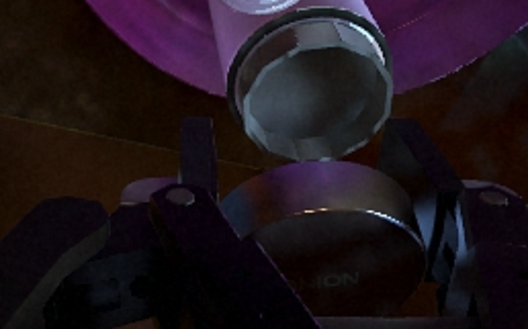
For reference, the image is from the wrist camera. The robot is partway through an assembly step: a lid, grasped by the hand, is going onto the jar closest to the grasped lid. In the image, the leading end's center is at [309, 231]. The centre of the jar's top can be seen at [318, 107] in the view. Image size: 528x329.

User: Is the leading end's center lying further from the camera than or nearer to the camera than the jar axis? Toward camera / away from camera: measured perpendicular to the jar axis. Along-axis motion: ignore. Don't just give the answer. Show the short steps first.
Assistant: Leading end at [309, 231], jar at [318, 107]
Gap along the axis ≈ 36.0 mm
Pushed straight on, it lands at [280, 129]
Its miss has a component of 9.0 px further from the camera
Scale that way ≈ 3.13 px/mm
Offset = 9.0 / 3.13 = 2.9 mm
Final answer: further
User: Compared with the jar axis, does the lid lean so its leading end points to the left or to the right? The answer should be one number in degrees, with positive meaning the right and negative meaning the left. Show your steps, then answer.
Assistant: Leading end at [309, 231]
10 mm back along its center line: [316, 270]
If it were straight, that would be at [319, 267]
The difference has a component of 3.8 px to the left
At about 5.0 px/mm, that's 3.8 / 5.0 = 0.8 mm
Its back end leans asin(0.8 / 10) = 5° that way, so its leading end points to the right
Final answer: 5
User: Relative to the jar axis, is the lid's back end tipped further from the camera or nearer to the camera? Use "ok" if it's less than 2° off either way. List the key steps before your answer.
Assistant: Leading end at [309, 231]
10 mm back along its center line: [316, 270]
If it were straight, that would be at [319, 267]
The difference has a component of 2.0 px further from the camera
At about 3.2 px/mm, that's 2.0 / 3.2 = 0.6 mm
Its back end leans asin(0.6 / 10) = 3° that way, so its leading end points nearer to the camera
Final answer: further
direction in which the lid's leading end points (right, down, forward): [-0.02, -0.71, 0.70]
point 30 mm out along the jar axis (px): [348, 188]
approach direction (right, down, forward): [-0.07, -0.65, 0.76]
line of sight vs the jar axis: 38°
